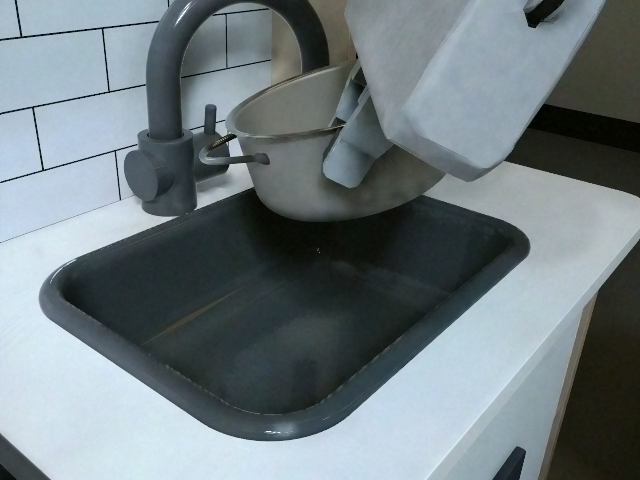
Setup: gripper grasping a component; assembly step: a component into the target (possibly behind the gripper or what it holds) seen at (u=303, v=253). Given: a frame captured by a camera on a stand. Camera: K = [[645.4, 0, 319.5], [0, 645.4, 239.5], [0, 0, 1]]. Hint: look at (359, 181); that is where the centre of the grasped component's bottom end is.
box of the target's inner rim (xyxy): [30, 163, 528, 439]
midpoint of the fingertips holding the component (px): (333, 169)
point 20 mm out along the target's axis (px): (304, 220)
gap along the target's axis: 36.3 mm
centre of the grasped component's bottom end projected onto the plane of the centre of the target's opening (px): (355, 239)
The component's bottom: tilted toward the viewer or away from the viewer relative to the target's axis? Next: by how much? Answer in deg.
away, 1°
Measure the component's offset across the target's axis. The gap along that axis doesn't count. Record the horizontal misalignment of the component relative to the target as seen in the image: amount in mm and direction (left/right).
28.9 mm right
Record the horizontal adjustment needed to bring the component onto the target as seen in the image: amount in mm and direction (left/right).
28.9 mm left
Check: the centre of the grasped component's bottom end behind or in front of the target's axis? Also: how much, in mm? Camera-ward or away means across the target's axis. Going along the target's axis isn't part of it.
behind, 19.8 mm
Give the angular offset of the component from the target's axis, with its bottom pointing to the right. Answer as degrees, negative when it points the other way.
17
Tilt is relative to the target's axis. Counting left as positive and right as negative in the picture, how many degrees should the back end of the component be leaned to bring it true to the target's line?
-17°
